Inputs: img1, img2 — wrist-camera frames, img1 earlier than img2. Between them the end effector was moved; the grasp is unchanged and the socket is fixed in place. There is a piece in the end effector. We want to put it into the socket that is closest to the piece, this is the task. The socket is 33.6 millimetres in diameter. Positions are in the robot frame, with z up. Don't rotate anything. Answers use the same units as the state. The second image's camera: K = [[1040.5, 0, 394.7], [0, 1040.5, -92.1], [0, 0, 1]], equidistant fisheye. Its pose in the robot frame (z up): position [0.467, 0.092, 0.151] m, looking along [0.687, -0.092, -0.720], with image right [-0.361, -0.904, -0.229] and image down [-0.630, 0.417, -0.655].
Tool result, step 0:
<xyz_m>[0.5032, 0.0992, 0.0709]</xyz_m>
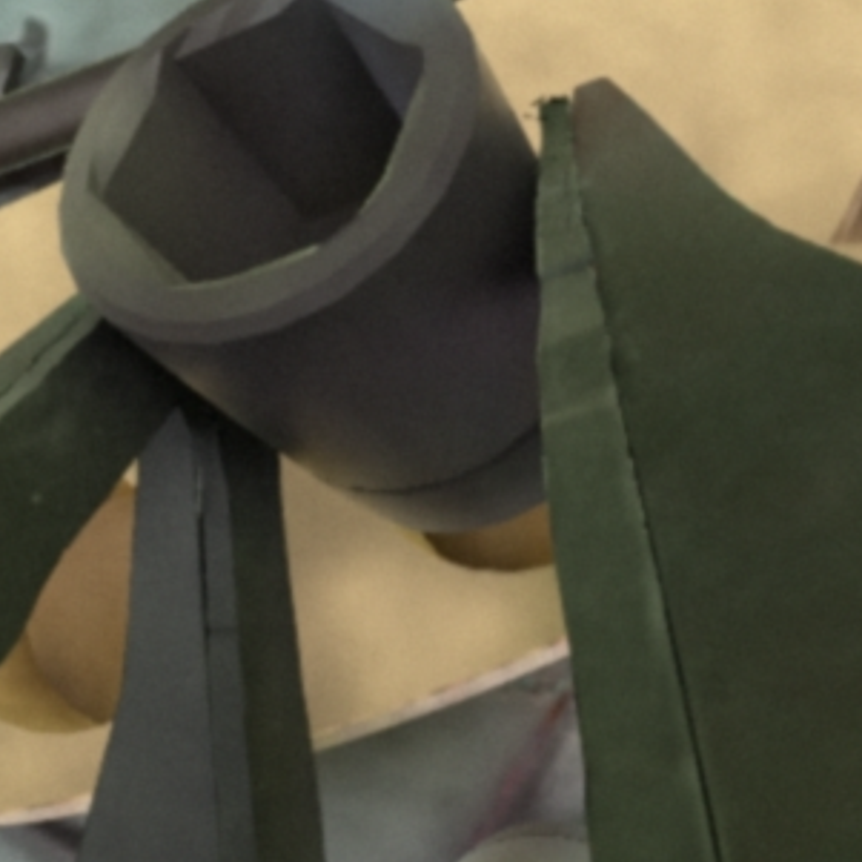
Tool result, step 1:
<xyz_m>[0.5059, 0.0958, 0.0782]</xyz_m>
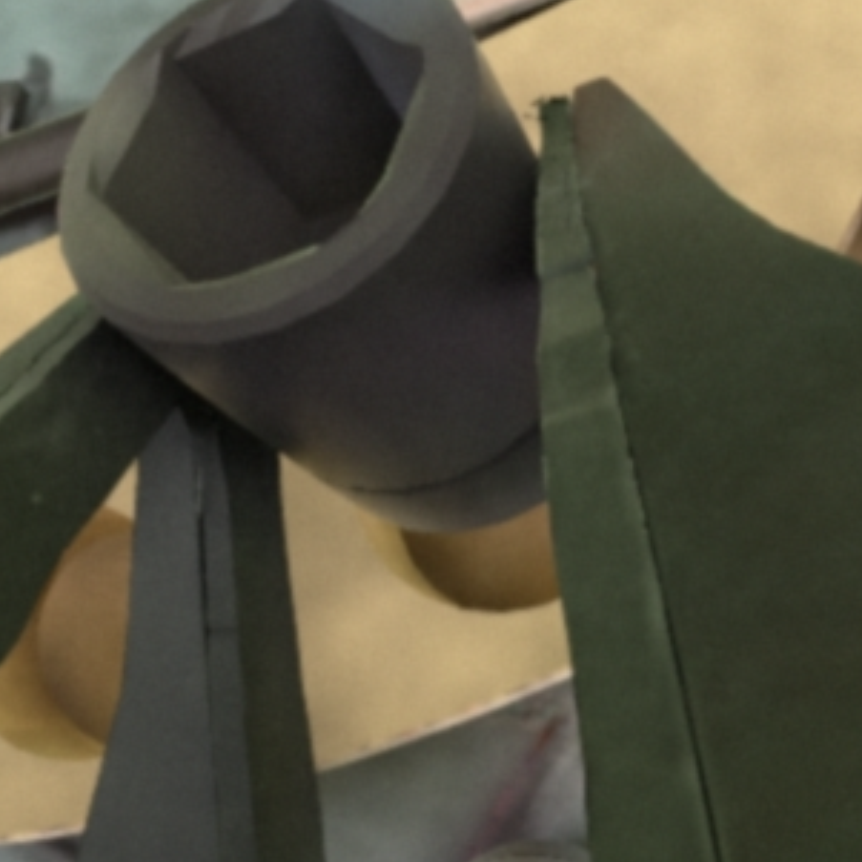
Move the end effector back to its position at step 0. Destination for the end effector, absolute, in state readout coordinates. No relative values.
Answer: [0.5032, 0.0992, 0.0709]

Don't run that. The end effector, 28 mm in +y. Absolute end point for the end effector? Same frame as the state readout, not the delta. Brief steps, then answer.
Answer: Now at [0.5059, 0.0958, 0.0782]
Move by [0.0000, 0.0280, 0.0000]
x: 0.5059 + 0.0000 = 0.5059
y: 0.0958 + 0.0280 = 0.1238
z: 0.0782 + 0.0000 = 0.0782
Answer: [0.5059, 0.1238, 0.0782]
